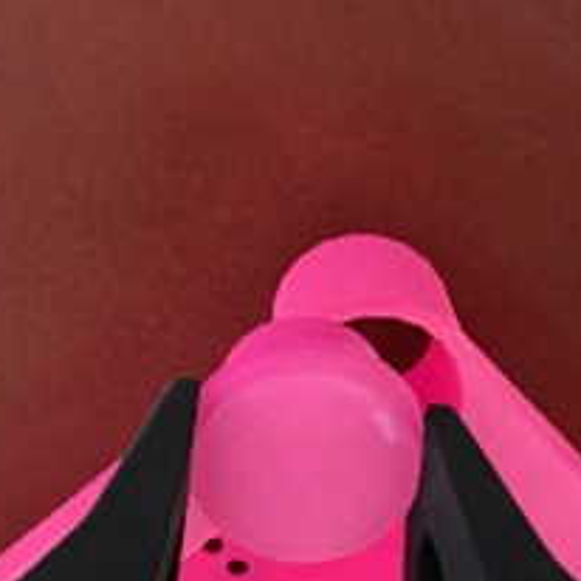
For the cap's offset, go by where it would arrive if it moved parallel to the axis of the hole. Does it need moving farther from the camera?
Yes.
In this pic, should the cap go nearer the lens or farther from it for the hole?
Farther
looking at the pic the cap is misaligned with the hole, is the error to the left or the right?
to the left
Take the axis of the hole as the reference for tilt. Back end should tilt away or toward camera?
toward
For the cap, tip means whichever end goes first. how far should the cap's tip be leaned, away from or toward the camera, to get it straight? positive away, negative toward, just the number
+5°
